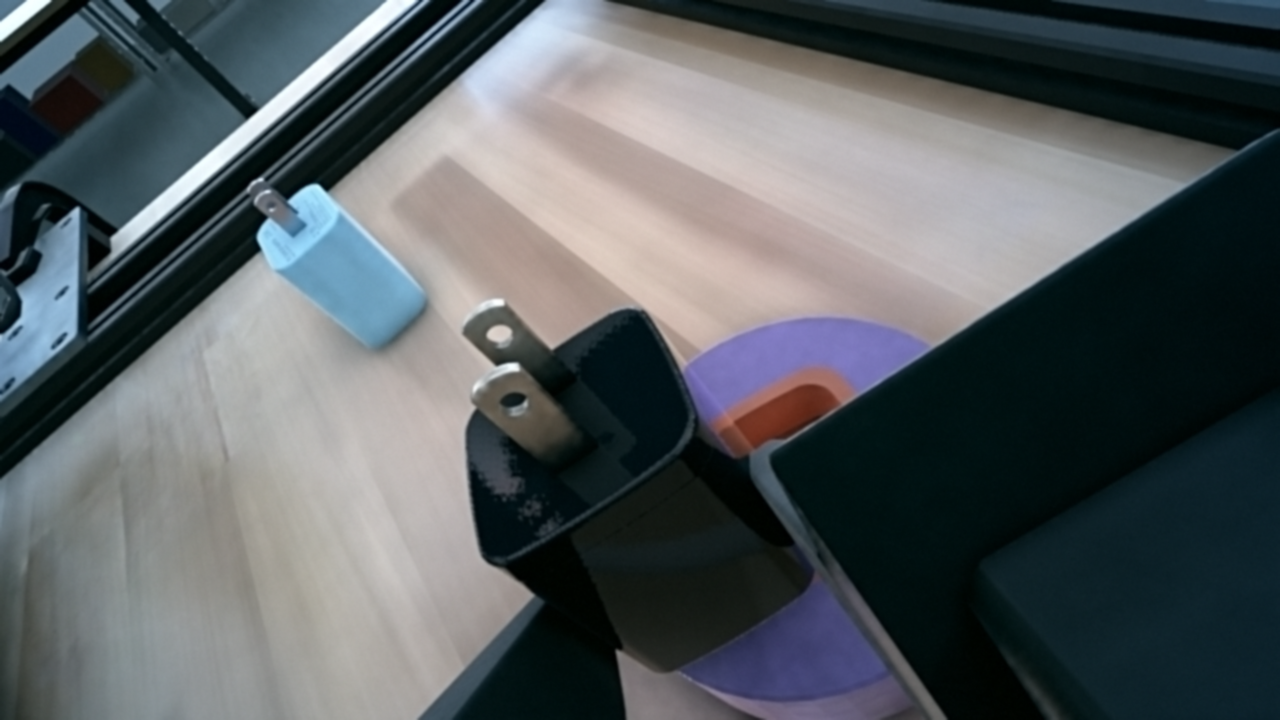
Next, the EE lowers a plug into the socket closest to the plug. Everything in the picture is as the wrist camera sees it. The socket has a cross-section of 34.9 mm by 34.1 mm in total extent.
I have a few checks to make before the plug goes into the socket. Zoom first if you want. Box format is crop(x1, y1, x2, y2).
crop(320, 10, 1030, 720)
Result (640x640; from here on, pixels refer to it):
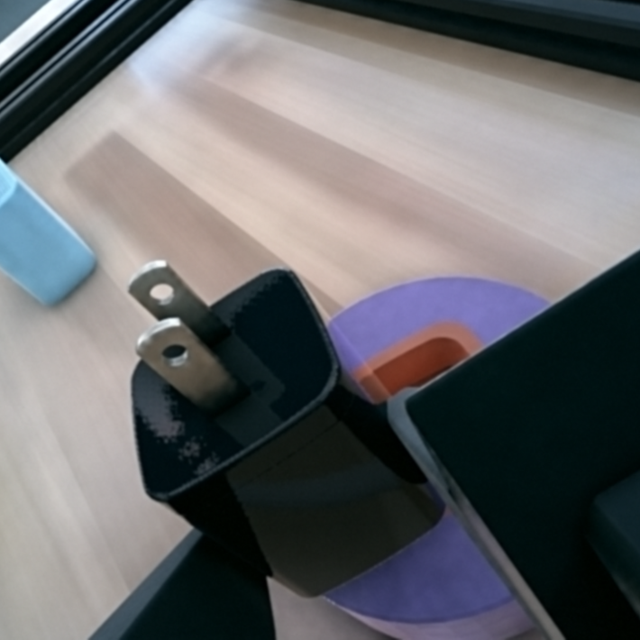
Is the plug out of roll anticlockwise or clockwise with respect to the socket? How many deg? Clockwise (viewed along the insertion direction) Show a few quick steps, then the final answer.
Across its leading end, its midline runs from (271, 535) to (423, 443)
Matched to the socket, that would run from (271, 534) to (423, 445)
So it's rolled about 1° anticlockwise
Answer: anticlockwise, 1°
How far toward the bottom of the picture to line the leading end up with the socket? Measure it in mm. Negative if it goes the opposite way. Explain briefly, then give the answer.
Leading end at (346, 490), socket at (414, 423)
Gap along the axis ≈ 17.8 mm
Pushed straight in, it lands at (381, 525)
Its miss has a component of 93.5 px toward the bottom of the picture
Scale that way ≈ 4.7 px/mm
Offset = 93.5 / 4.7 = 19.9 mm
Answer: -19.9
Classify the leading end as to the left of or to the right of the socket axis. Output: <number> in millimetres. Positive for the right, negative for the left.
-9.0
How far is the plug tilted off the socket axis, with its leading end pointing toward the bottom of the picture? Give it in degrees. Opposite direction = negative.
4
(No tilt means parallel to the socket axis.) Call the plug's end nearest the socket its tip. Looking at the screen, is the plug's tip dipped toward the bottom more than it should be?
Yes
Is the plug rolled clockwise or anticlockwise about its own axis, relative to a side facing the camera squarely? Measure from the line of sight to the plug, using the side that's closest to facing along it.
clockwise
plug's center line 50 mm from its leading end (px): (168, 320)
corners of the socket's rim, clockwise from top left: (316, 403), (450, 325), (535, 447), (372, 536)
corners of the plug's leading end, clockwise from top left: (253, 469), (389, 383), (464, 517), (294, 616)
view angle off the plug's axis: 37°
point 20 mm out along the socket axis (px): (380, 375)
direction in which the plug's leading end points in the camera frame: [0.50, 0.59, 0.63]
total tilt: 6°
